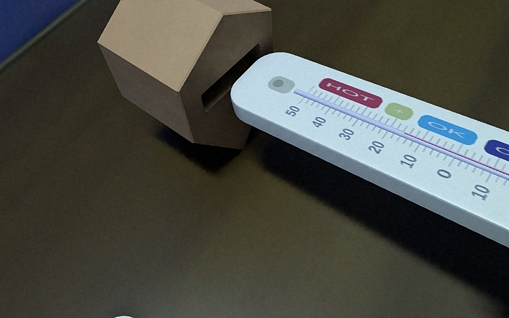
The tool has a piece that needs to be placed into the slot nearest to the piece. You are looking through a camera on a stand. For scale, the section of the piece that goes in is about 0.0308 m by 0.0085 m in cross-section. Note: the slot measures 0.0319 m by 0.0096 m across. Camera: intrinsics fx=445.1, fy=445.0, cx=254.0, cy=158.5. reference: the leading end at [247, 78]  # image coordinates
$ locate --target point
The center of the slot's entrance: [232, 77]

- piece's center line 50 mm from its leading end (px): [370, 129]
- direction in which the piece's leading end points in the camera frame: [-0.78, -0.41, 0.47]
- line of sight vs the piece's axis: 57°
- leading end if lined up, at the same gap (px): [238, 80]
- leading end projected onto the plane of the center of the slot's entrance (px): [241, 75]
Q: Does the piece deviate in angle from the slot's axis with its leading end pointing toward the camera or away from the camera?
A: away
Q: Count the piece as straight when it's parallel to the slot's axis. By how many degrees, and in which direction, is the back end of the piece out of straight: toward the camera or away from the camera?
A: 5°, toward the camera
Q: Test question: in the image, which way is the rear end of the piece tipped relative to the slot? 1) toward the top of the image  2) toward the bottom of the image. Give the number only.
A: 1
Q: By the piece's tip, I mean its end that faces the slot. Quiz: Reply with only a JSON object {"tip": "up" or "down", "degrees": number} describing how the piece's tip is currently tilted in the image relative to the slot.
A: {"tip": "down", "degrees": 6}
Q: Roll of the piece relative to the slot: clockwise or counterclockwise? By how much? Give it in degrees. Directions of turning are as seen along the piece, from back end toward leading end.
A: 0°
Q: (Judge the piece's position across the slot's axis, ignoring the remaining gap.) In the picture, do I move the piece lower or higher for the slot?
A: Move it lower in the picture.
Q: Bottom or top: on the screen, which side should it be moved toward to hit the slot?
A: bottom
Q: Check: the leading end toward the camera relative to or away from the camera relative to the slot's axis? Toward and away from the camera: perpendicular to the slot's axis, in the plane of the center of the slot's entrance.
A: away
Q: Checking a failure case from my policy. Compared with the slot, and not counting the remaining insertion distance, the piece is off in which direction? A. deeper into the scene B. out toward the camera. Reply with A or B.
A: A
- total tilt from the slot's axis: 7°
